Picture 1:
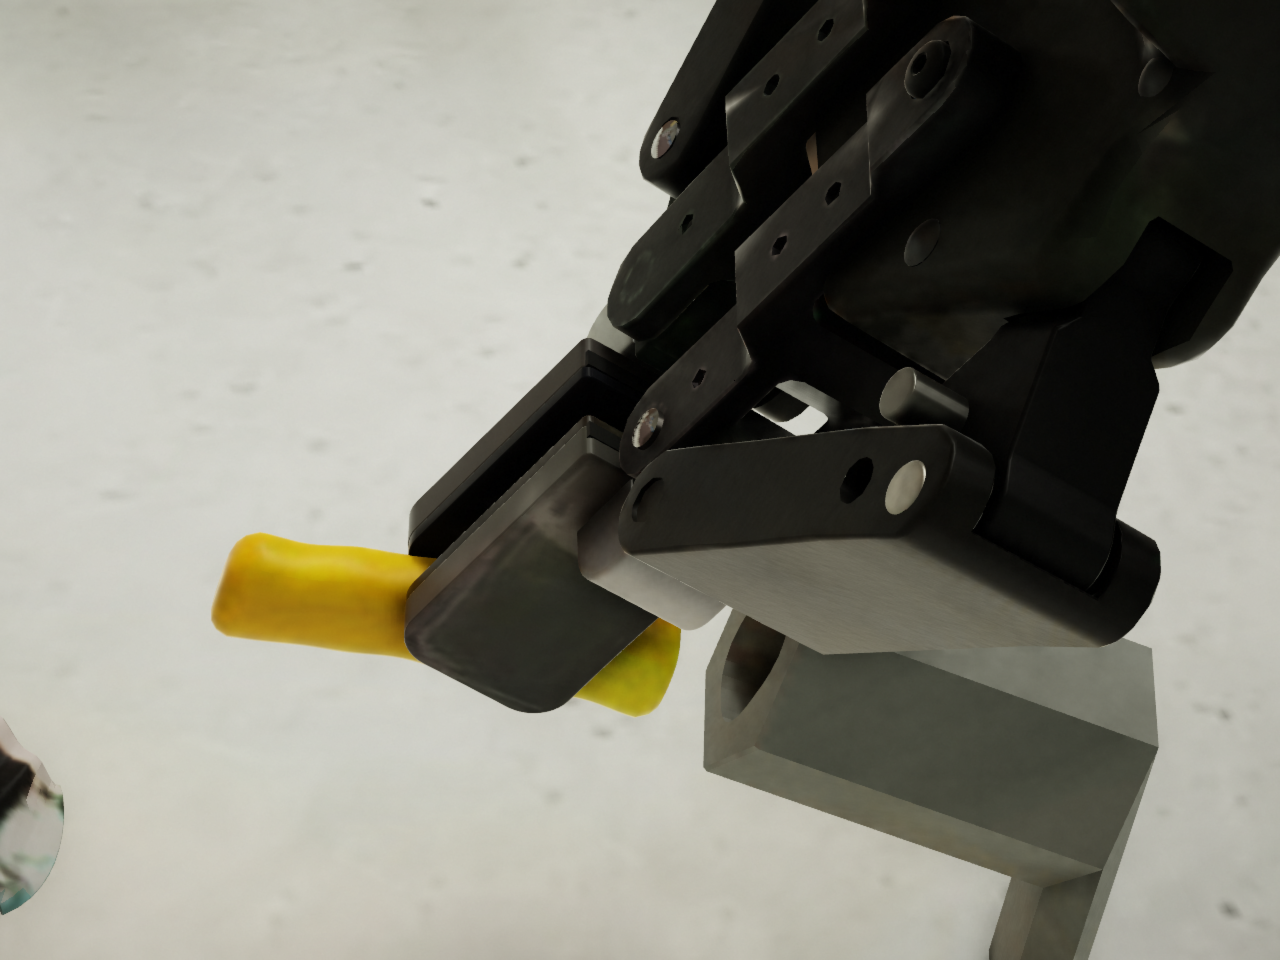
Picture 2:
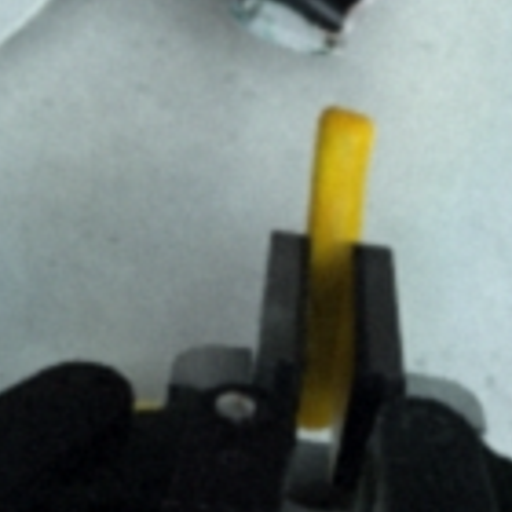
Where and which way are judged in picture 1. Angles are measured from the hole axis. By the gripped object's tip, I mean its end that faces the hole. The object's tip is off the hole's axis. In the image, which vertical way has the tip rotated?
Up
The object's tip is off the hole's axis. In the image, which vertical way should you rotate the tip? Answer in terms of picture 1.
Down
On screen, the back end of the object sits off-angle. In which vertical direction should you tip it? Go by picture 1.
Up
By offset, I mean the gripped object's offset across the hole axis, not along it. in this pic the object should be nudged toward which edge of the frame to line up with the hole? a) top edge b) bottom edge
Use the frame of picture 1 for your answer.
a
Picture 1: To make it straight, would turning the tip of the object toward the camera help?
No
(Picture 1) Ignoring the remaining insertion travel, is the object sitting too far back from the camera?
No.
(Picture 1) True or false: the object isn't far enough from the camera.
True
